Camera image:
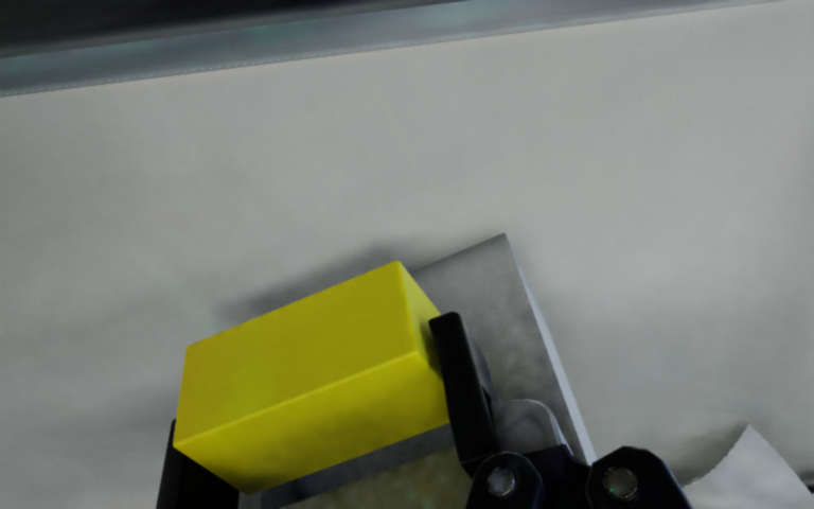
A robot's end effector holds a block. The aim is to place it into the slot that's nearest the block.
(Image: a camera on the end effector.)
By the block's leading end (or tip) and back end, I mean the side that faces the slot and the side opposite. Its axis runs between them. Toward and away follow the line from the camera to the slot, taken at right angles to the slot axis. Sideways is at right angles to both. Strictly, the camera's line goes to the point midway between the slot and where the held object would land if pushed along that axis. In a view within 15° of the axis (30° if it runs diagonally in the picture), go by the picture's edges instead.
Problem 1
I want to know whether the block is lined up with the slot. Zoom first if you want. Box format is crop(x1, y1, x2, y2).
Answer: crop(200, 99, 610, 509)
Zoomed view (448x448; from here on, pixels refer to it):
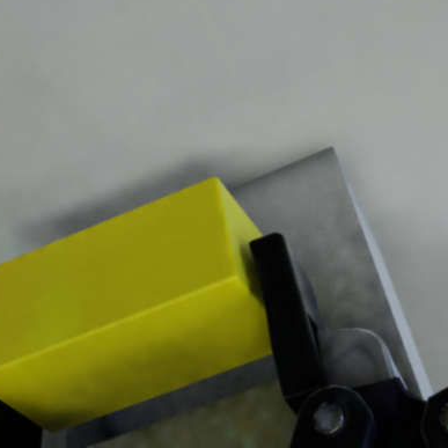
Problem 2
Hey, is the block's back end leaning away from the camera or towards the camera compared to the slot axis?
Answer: towards
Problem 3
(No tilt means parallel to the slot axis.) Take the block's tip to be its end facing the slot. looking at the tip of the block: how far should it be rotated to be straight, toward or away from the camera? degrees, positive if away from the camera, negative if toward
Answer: -4.1°
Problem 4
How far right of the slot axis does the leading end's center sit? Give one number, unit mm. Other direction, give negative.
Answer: 0.3
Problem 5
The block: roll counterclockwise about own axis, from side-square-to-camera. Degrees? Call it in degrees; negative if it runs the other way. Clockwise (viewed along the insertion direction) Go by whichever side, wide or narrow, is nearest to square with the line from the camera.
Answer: -30.3
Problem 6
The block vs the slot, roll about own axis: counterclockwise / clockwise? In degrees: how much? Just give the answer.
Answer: counterclockwise, 0.3 degrees
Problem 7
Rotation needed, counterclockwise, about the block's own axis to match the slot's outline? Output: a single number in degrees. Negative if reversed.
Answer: -0.3
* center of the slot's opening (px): (179, 357)
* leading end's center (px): (165, 338)
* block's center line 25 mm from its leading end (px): (112, 280)
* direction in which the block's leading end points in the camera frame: [0.39, 0.65, 0.65]
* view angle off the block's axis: 41.6 degrees
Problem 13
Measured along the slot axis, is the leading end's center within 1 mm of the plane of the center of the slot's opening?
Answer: no
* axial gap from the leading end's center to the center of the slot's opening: 7.9 mm
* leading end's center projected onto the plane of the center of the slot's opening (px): (180, 356)
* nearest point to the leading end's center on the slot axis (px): (164, 339)
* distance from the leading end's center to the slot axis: 0.3 mm
